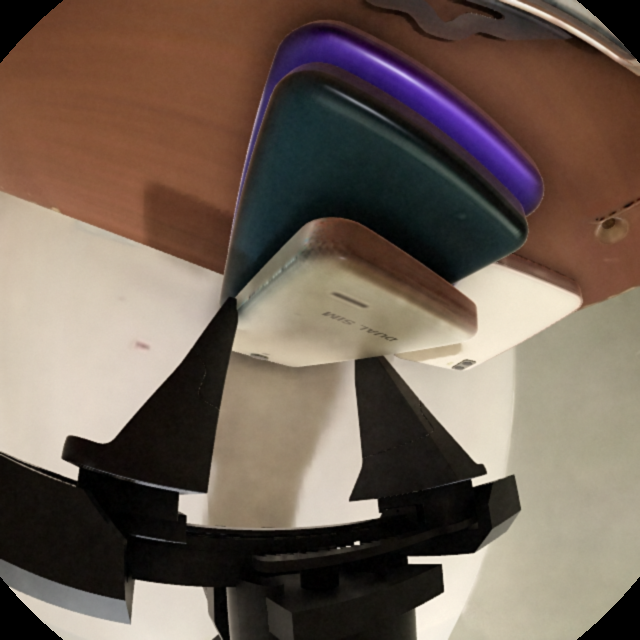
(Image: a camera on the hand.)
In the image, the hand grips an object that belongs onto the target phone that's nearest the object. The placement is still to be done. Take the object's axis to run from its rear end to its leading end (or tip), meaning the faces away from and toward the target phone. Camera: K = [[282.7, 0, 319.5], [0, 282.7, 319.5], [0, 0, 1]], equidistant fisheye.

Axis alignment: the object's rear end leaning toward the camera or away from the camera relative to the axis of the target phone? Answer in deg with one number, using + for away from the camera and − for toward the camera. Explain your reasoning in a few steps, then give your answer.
If it were straight, the object would be seen about 69° from end-on
It's seen about 72° from end-on
Its rear end leans 72 - 69 = 3° away from the camera, so its leading end points toward the camera
Answer: 3
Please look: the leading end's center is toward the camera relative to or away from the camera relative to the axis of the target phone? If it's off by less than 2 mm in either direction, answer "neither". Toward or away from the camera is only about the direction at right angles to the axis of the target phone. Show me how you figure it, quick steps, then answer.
Leading end at (304, 320), target phone at (314, 287)
Gap along the axis ≈ 7.1 mm
Pushed straight on, it lands at (308, 306)
Its miss has a component of 19.6 px away from the camera
Scale that way ≈ 1.06 px/mm
Offset = 19.6 / 1.06 = 18.5 mm
Answer: away
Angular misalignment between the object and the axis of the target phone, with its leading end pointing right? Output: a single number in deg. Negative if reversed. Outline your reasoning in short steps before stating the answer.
Leading end at (304, 320)
10 mm back along its center line: (299, 342)
If it were straight, that would be at (298, 342)
The difference has a component of 1.9 px right
At about 2.37 px/mm, that's 1.9 / 2.37 = 0.8 mm
Its rear end leans asin(0.8 / 10) = 5° that way, so its leading end points left
Answer: -5
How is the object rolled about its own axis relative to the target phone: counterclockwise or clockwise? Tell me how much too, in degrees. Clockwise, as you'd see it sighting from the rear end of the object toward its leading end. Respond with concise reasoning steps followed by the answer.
Across its leading end, its midline runs from (234, 296) to (361, 339)
Matched to the target phone, that would run from (232, 300) to (367, 338)
So it's rolled about 9° clockwise
Answer: clockwise, 9°
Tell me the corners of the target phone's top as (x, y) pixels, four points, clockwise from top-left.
(282, 66), (541, 241), (323, 349), (218, 311)
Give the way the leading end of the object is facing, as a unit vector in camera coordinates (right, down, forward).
[0.16, -0.94, 0.32]
